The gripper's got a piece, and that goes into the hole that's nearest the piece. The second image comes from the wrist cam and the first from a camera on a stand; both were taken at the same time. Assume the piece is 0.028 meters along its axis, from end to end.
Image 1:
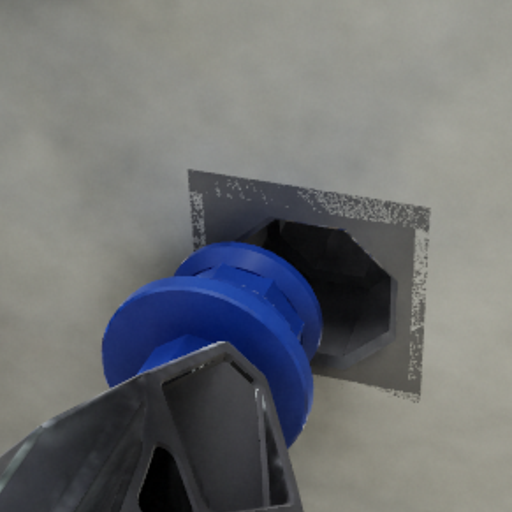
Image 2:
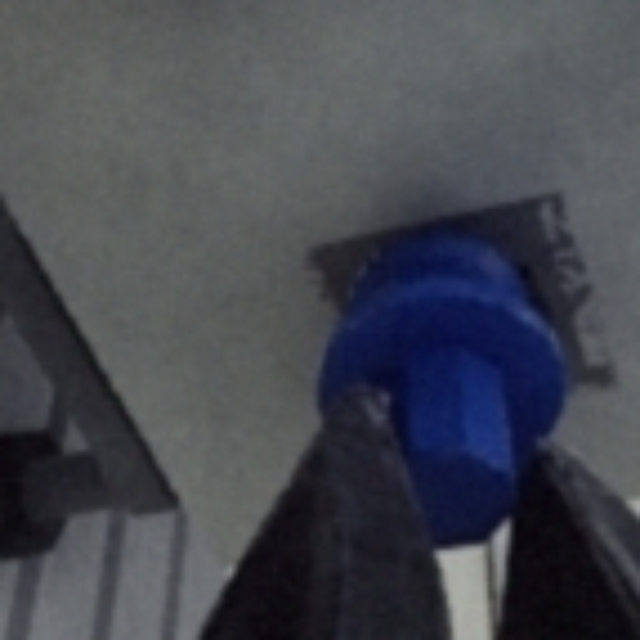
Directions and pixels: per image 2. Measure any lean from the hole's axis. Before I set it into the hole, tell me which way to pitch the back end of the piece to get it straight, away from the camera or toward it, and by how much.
Away from the camera by 3.6°
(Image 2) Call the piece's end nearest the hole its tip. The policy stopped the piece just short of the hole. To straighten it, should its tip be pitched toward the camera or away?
Its tip should be pitched toward the camera.
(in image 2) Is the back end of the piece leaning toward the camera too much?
Yes
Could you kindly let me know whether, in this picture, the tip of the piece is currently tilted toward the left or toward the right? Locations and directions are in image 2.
The tip is tilted toward the left.
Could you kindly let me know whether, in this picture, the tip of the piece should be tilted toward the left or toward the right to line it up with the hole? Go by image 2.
The tip should be tilted toward the right.
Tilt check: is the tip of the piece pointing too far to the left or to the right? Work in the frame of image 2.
left
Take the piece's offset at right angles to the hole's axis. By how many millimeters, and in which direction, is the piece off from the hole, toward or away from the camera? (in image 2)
5.4 mm toward the camera
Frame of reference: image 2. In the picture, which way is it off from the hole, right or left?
left
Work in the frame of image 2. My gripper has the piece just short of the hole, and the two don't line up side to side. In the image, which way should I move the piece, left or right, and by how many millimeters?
Right, 2.4 mm
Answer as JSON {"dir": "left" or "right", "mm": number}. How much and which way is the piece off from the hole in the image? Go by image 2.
{"dir": "left", "mm": 2.4}
